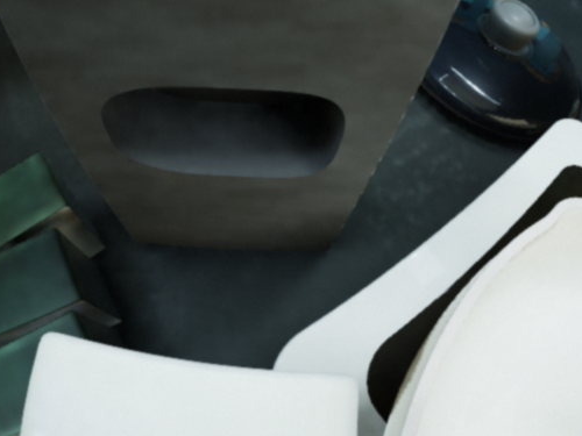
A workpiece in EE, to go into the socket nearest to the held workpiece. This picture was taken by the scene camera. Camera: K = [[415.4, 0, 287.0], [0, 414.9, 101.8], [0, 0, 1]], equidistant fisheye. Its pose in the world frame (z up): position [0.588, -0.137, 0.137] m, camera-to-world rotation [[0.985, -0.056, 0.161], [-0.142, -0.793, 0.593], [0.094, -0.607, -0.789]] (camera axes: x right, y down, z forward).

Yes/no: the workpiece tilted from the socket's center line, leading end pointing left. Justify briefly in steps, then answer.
Leading end at [197, 363]
10 mm back along its center line: [189, 431]
If it were straight, that would be at [195, 431]
The difference has a component of 5.1 px left
At about 7.53 px/mm, that's 5.1 / 7.53 = 0.7 mm
Its rear end leans asin(0.7 / 10) = 4° that way, so its leading end points right
Answer: no

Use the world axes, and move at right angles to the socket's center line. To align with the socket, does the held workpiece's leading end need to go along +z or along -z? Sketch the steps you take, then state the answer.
Move right ≈ 1.2 mm, along [0.99, -0.14, -0.10]
Move to the far side ≈ 5.9 mm, along [-0.10, 0.01, -1.00]
z: 1.2 × -0.1 + 5.9 × -1.0 = -6.0 mm
Answer: -z

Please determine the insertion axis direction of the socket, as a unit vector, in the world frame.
[0.14, 0.99, 0.00]

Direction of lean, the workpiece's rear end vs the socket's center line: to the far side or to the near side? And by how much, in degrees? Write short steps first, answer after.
Leading end at [197, 363]
10 mm back along its center line: [189, 431]
If it were straight, that would be at [195, 431]
The difference has a component of 0.0 px to the near side
At about 0.99 px/mm, that's 0.0 / 0.99 = 0.0 mm
Its rear end leans asin(0.0 / 10) = 0° that way
Answer: 0°

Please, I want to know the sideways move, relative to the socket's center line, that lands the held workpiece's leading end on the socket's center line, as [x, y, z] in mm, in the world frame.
[0.6, -0.1, -6.0]

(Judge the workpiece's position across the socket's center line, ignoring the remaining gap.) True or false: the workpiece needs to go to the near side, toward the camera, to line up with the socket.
False

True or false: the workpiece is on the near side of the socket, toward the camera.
True

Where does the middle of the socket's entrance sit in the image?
[221, 138]

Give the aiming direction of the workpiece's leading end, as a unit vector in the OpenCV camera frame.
[0.06, -0.78, 0.62]

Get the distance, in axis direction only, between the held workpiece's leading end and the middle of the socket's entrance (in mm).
40.8

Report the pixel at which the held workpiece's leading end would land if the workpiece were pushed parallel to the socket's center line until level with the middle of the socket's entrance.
[216, 120]

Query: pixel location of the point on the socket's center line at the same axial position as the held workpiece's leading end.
[205, 364]
